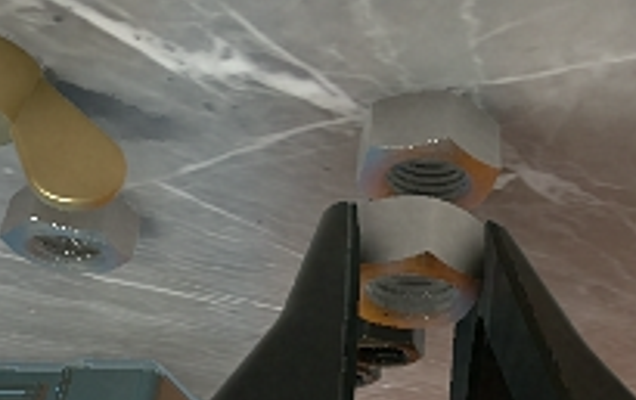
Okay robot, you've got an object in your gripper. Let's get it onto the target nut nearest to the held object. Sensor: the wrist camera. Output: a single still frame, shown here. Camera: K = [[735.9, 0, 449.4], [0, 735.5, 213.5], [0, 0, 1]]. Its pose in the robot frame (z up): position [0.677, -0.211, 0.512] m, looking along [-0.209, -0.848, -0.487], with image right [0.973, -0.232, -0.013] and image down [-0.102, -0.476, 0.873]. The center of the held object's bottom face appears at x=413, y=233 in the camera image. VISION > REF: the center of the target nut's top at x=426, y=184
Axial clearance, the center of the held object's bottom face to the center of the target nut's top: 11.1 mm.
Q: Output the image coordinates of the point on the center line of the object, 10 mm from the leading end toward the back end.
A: x=410, y=286
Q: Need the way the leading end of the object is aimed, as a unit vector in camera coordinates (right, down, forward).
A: [0.02, -0.84, 0.55]
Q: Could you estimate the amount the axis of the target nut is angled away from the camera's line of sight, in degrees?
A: 59°
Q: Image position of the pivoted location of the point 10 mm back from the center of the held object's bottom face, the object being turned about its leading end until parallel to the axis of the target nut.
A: x=410, y=288
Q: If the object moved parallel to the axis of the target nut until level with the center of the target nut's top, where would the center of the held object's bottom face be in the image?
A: x=415, y=177
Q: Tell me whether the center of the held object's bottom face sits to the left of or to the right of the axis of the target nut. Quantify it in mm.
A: Left, 2.0 mm
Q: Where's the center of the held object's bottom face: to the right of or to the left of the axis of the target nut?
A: Left
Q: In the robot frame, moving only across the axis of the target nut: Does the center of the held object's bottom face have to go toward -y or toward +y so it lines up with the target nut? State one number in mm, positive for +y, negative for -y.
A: -2.9
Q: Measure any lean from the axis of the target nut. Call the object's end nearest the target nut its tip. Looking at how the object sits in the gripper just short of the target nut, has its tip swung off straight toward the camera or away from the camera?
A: Its tip has swung 4° away from the camera.
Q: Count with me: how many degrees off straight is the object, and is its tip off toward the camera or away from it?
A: 4 degrees, away from the camera.
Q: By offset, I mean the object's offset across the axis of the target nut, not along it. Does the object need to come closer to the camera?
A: No.
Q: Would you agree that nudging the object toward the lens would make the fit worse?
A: Yes
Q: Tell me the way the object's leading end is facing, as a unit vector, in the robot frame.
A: [-0.01, -0.07, -1.00]
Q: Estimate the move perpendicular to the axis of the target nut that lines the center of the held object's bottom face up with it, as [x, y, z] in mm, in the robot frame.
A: [1.2, -2.9, 0.0]
